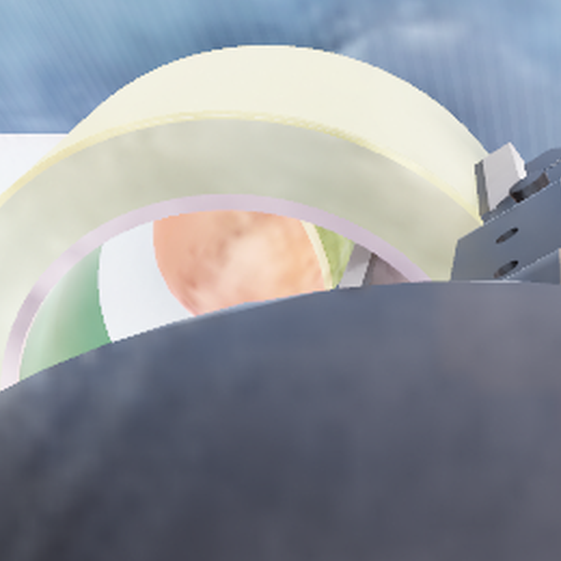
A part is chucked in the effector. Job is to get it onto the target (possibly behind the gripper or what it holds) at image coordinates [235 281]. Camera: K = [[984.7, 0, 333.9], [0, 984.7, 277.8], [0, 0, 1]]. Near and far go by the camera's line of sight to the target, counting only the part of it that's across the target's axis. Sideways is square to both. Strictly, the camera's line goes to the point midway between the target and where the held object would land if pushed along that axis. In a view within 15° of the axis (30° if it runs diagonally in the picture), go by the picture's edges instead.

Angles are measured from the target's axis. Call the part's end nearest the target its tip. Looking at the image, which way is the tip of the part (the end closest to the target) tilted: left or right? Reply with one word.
left

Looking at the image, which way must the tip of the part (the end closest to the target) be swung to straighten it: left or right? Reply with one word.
right

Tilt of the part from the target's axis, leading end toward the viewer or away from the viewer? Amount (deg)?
away, 4 deg

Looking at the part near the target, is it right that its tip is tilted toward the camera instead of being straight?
No

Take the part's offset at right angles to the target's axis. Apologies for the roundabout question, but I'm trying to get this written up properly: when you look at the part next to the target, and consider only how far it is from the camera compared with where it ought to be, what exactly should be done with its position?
Move it farther from the camera

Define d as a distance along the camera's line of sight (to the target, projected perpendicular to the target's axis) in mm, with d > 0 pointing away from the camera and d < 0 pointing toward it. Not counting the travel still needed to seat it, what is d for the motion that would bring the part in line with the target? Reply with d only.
4
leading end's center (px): [277, 300]
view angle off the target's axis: 30 deg
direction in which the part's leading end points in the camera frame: [0.06, -0.41, 0.91]
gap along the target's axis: 7 mm
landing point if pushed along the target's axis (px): [284, 283]
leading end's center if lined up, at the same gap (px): [227, 297]
